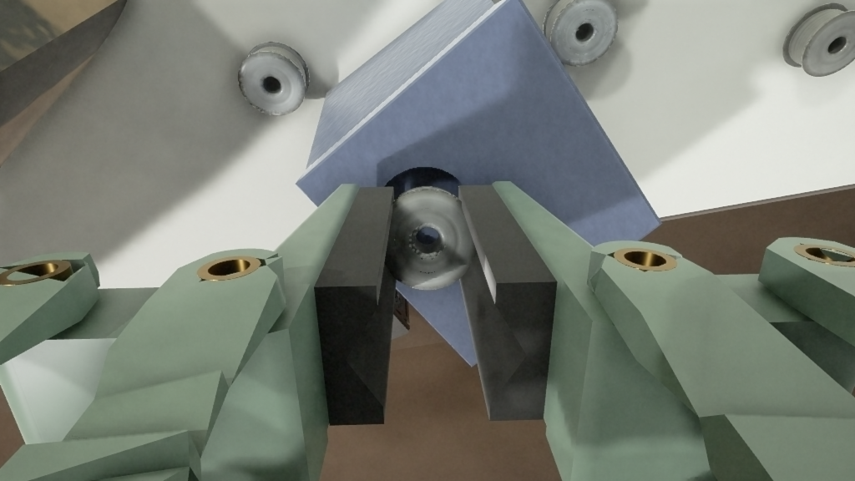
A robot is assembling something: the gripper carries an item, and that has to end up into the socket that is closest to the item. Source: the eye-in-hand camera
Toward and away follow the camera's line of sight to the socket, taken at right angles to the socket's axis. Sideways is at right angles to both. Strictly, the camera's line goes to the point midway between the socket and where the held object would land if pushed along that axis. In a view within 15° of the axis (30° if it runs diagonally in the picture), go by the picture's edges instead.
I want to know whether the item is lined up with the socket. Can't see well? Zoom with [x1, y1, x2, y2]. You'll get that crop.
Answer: [340, 120, 520, 300]
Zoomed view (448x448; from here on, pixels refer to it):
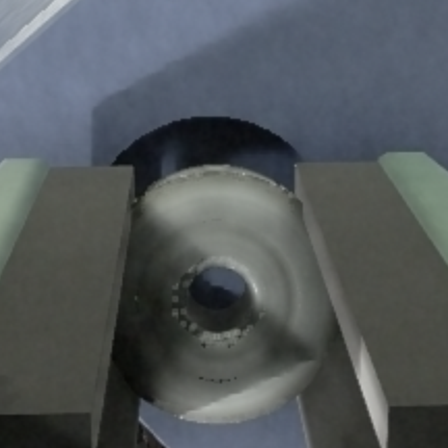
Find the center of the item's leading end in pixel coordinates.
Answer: (216, 279)
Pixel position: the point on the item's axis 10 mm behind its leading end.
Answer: (218, 297)
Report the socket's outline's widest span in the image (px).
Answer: 247 px
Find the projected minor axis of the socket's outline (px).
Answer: 235 px
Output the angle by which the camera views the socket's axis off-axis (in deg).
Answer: 18 degrees
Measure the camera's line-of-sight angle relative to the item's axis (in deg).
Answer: 9 degrees
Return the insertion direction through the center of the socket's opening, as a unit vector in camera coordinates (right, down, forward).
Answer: [-0.12, -0.33, 0.94]
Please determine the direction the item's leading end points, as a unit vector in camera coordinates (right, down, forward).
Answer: [-0.02, -0.17, 0.98]
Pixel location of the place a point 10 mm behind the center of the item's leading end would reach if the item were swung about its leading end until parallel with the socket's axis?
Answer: (229, 315)
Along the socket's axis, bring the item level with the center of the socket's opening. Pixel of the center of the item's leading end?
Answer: (207, 257)
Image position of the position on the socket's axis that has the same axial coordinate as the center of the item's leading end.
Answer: (217, 260)
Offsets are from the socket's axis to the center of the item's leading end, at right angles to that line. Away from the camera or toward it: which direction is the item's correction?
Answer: Toward the camera.
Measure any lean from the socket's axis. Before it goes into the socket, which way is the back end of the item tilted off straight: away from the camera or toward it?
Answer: The back end is tilted 11° toward the camera.
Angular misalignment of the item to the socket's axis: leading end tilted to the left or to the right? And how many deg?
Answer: Right, 2 degrees
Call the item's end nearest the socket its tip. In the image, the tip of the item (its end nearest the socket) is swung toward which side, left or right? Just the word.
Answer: right
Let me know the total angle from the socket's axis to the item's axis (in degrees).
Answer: 11 degrees
